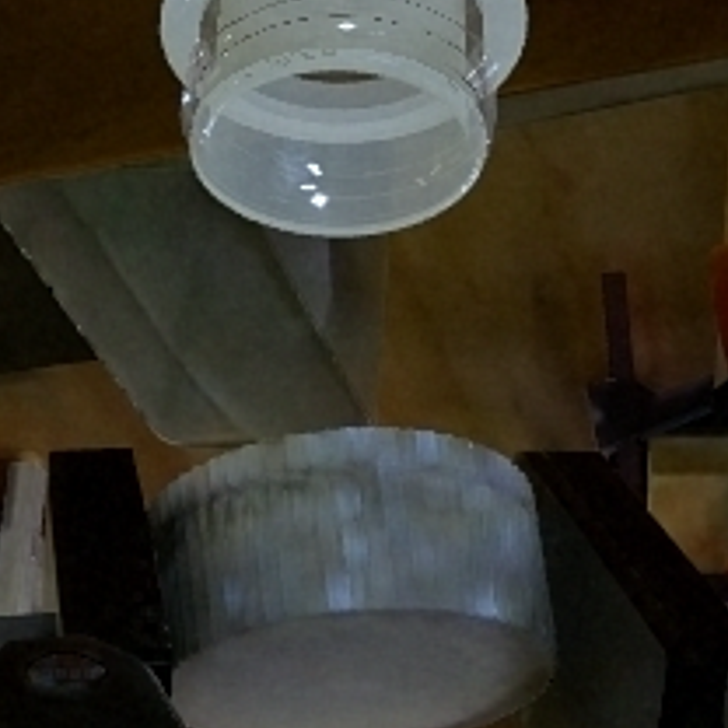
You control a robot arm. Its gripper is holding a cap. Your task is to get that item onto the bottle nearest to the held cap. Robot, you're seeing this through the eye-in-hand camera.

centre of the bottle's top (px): (335, 154)
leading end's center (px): (333, 515)
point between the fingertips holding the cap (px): (313, 557)
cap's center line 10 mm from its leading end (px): (349, 632)
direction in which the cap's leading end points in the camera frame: [0.00, -0.85, 0.52]
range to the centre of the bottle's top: 18.1 cm
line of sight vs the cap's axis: 64°
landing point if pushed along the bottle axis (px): (345, 181)
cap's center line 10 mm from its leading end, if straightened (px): (329, 630)
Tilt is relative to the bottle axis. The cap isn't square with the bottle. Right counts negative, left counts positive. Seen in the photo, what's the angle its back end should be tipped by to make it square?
9°
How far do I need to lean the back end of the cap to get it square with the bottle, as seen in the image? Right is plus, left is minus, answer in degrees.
-9°
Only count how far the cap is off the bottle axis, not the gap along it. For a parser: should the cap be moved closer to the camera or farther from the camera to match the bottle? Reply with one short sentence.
It should be moved closer to the camera.
